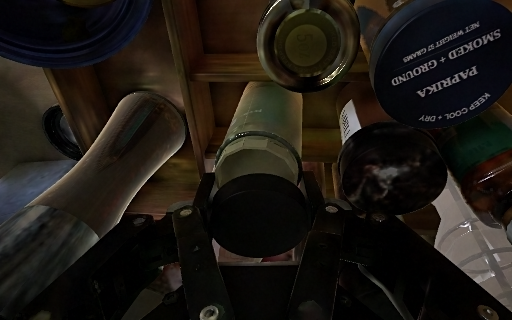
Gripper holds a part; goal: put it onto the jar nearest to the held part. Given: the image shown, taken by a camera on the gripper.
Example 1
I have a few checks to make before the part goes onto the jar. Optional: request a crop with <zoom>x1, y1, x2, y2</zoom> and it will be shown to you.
<zoom>180, 120, 330, 270</zoom>
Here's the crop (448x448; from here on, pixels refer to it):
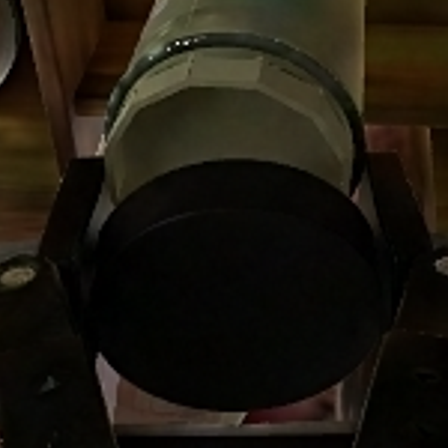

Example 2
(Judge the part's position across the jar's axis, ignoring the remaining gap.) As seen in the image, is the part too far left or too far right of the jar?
Too far right

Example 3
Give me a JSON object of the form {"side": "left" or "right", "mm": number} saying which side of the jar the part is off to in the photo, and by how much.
{"side": "right", "mm": 4.4}

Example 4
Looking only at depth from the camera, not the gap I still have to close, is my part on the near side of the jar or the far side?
It's on the far side.

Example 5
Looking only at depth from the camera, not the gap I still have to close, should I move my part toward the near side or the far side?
Toward the near side.
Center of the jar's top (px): (226, 182)
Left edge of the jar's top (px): (102, 159)
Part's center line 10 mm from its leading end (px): (236, 312)
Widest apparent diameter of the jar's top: 247 px
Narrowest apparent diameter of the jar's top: 190 px
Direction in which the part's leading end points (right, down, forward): [-0.01, -0.59, 0.81]
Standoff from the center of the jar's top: 7.8 mm
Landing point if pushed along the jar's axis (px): (240, 239)
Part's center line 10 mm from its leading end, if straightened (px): (228, 311)
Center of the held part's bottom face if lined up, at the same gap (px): (220, 211)
